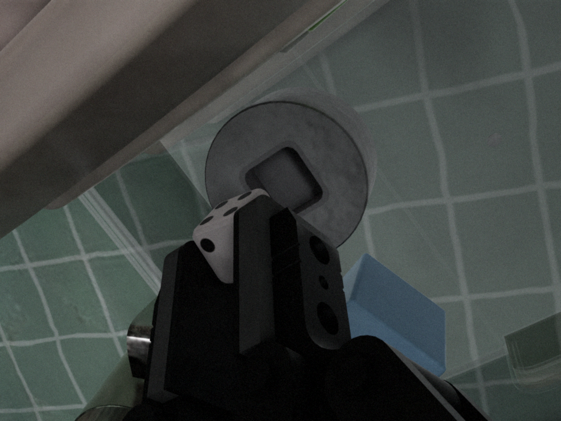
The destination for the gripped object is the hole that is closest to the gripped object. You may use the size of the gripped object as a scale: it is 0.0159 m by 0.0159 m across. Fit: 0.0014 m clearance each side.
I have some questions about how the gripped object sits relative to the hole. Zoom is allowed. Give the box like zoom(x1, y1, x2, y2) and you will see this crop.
zoom(200, 80, 380, 260)
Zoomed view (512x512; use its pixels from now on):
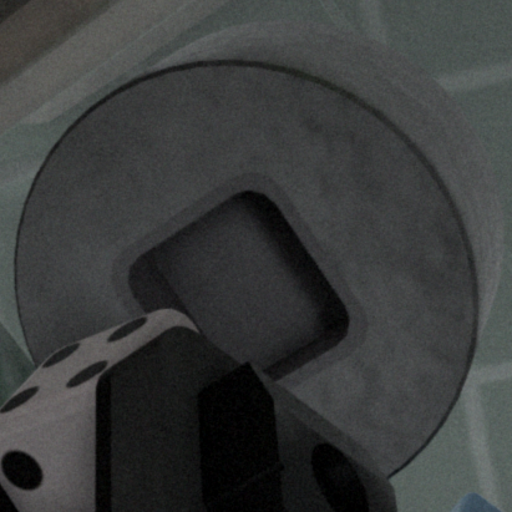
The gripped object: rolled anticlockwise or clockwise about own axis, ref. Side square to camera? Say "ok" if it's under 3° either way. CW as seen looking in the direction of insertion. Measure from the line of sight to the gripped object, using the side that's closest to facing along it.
clockwise
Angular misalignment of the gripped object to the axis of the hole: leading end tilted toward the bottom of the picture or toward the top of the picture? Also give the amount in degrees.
up, 10°
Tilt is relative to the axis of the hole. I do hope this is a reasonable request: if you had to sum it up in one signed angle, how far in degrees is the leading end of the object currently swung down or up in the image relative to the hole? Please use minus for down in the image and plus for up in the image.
+10°
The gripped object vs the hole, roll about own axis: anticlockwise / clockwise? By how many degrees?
clockwise, 7°
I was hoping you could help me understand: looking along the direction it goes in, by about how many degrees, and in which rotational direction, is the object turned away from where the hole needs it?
7° clockwise
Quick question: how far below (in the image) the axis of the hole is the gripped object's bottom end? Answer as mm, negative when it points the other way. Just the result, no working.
-2
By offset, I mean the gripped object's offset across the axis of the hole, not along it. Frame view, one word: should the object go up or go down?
down
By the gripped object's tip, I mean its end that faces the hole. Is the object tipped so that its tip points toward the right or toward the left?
Its tip points toward the right.
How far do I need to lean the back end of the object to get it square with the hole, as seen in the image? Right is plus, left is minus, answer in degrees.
8°
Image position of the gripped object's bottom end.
(162, 395)
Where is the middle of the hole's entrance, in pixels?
(237, 300)
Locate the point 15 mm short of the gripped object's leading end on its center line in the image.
(85, 490)
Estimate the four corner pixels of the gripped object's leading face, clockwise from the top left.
(50, 347), (186, 293), (277, 445), (139, 489)
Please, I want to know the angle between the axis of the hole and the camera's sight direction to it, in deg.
23°
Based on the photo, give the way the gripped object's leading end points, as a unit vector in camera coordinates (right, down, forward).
[0.38, -0.49, 0.79]
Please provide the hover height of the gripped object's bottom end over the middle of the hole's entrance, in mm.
31 mm
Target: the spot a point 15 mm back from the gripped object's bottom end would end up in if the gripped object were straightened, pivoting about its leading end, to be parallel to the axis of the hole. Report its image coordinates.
(107, 464)
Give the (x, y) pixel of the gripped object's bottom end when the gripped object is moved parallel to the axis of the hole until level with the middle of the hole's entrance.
(248, 287)
